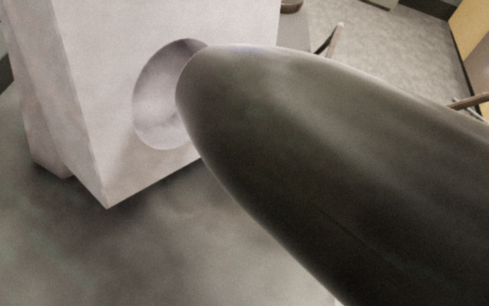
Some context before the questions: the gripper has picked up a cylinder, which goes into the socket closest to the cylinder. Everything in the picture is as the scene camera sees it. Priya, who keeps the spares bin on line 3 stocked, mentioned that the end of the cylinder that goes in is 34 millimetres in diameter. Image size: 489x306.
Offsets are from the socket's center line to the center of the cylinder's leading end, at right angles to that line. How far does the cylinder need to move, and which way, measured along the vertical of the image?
7 mm toward the bottom

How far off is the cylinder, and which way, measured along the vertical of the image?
7 mm toward the top

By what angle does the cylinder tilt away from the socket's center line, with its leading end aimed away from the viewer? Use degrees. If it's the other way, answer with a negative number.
5

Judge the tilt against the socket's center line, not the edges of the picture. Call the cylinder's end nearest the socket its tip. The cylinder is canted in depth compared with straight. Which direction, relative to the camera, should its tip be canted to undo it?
Toward the camera

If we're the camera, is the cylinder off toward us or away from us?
toward us

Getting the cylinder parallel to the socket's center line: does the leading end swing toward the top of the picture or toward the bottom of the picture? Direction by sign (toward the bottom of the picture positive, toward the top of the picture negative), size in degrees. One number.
4

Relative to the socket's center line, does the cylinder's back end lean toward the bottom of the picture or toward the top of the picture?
down

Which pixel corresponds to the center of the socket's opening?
(180, 98)

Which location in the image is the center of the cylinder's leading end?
(209, 86)

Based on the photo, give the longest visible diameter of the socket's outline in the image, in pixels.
117

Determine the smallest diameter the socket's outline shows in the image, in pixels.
83

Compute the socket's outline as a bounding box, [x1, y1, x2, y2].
[130, 38, 221, 149]

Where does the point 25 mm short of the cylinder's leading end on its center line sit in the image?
(267, 125)

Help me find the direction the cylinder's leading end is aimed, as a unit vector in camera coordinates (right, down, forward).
[-0.59, -0.53, 0.61]

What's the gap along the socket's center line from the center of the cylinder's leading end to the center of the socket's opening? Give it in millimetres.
12 mm

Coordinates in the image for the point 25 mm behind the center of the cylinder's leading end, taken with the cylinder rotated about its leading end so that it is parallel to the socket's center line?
(275, 121)

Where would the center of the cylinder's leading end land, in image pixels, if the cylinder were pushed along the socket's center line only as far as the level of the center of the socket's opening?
(183, 73)
